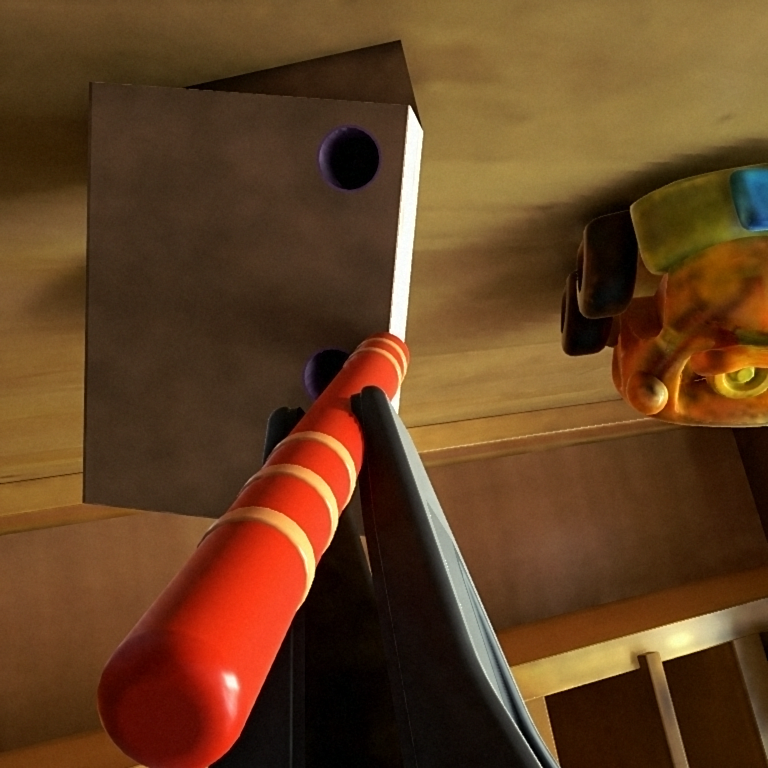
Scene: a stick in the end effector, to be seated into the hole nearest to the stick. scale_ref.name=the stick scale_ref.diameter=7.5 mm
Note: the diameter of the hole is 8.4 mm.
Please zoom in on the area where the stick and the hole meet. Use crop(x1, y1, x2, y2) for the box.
crop(230, 260, 540, 570)
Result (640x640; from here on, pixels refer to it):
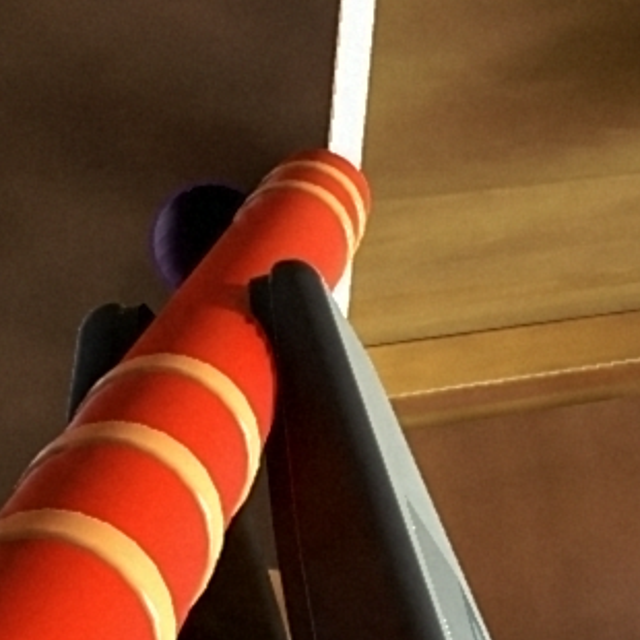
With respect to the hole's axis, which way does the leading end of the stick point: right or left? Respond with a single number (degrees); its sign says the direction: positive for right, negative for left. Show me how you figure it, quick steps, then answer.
Leading end at (320, 196)
50 mm back along its center line: (173, 433)
If it were straight, that would be at (199, 378)
The difference has a component of 27.7 px left
At about 23.93 px/mm, that's 27.7 / 23.93 = 1.2 mm
Its back end leans asin(1.2 / 50) = 1° that way, so its leading end points right
=> +1
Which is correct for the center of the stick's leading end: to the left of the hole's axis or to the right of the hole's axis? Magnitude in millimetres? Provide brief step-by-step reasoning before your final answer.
Leading end at (320, 196), hole at (212, 243)
Gap along the axis ≈ 2.0 mm
Pushed straight in, it lands at (323, 192)
Its miss has a component of 111.0 px right
Scale that way ≈ 14.02 px/mm
Offset = 111.0 / 14.02 = 7.9 mm
=> Right, 7.9 mm
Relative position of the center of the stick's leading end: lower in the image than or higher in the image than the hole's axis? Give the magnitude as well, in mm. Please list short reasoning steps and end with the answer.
Leading end at (320, 196), hole at (212, 243)
Gap along the axis ≈ 2.0 mm
Pushed straight in, it lands at (323, 192)
Its miss has a component of 53.3 px toward the top of the picture
Scale that way ≈ 13.94 px/mm
Offset = 53.3 / 13.94 = 3.8 mm
=> Higher, 3.8 mm
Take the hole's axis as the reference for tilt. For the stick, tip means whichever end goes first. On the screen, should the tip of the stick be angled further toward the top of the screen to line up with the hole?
No
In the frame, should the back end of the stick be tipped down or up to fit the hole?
up
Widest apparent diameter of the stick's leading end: 104 px
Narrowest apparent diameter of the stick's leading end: 100 px
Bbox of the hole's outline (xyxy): [153, 184, 271, 301]
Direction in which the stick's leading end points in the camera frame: [0.12, -0.23, 0.97]
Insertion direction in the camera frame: [0.10, -0.18, 0.98]
